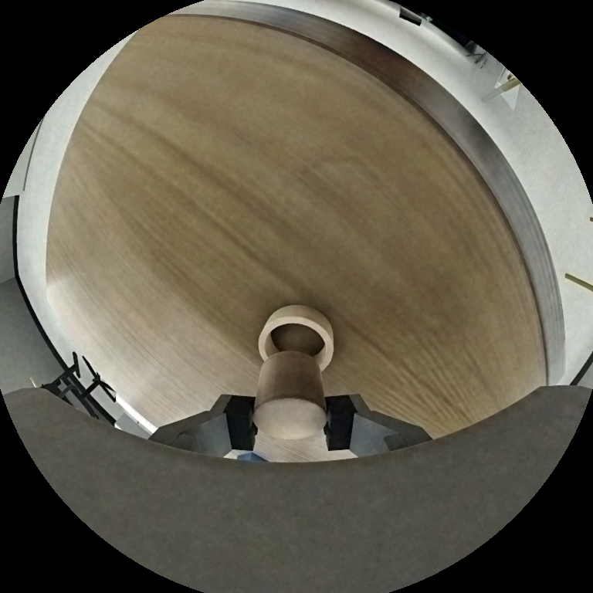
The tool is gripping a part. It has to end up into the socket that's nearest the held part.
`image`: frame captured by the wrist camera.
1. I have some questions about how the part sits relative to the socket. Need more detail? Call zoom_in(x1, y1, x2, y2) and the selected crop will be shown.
zoom_in(200, 270, 390, 460)
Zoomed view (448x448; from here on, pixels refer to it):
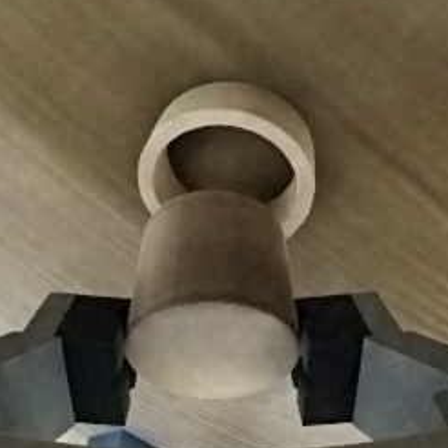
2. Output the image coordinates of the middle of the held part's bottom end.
(213, 243)
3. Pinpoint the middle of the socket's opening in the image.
(224, 189)
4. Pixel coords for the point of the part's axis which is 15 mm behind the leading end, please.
(213, 297)
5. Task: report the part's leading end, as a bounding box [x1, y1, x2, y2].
[143, 187, 284, 290]
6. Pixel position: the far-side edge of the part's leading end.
(203, 289)
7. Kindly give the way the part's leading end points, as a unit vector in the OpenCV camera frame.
[-0.01, -0.37, 0.93]
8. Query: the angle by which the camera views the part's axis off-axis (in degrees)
42.4
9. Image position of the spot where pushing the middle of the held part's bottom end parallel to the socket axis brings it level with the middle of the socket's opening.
(222, 204)
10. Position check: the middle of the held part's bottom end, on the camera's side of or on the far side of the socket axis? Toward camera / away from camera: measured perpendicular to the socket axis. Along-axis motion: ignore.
far side
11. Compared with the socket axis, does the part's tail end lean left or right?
right
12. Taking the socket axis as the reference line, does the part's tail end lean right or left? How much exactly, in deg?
8.1 degrees right
